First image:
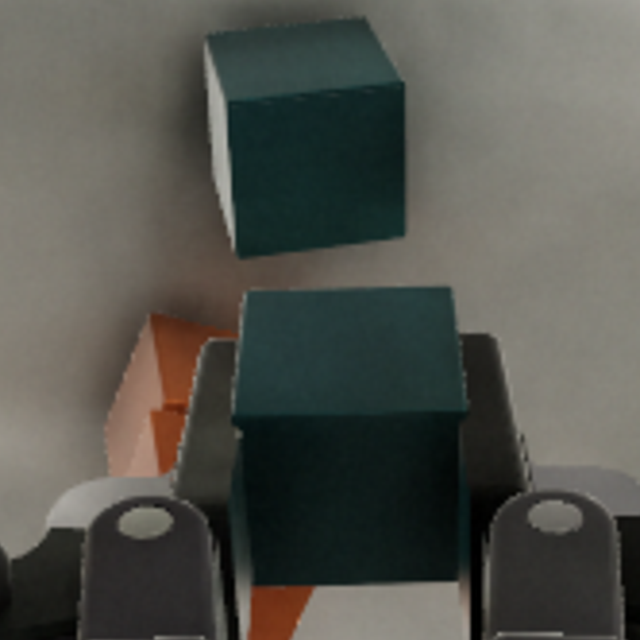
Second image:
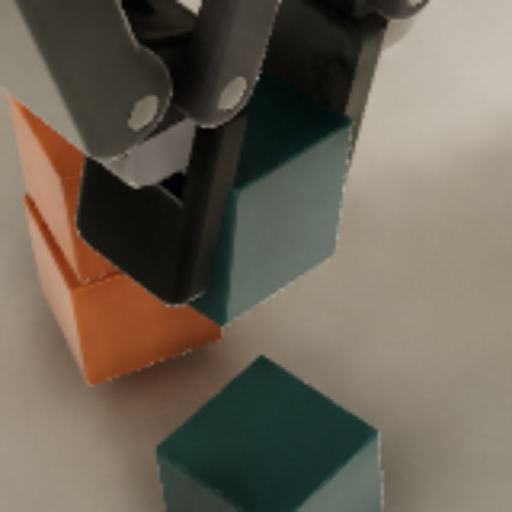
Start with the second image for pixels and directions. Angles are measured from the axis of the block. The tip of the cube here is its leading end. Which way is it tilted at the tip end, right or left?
left

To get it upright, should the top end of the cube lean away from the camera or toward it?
toward

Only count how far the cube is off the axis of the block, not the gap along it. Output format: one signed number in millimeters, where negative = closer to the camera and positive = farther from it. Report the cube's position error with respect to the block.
9.1

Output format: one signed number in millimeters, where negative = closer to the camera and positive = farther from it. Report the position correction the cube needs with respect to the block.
-9.1

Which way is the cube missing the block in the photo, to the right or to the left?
It's missing it to the left.
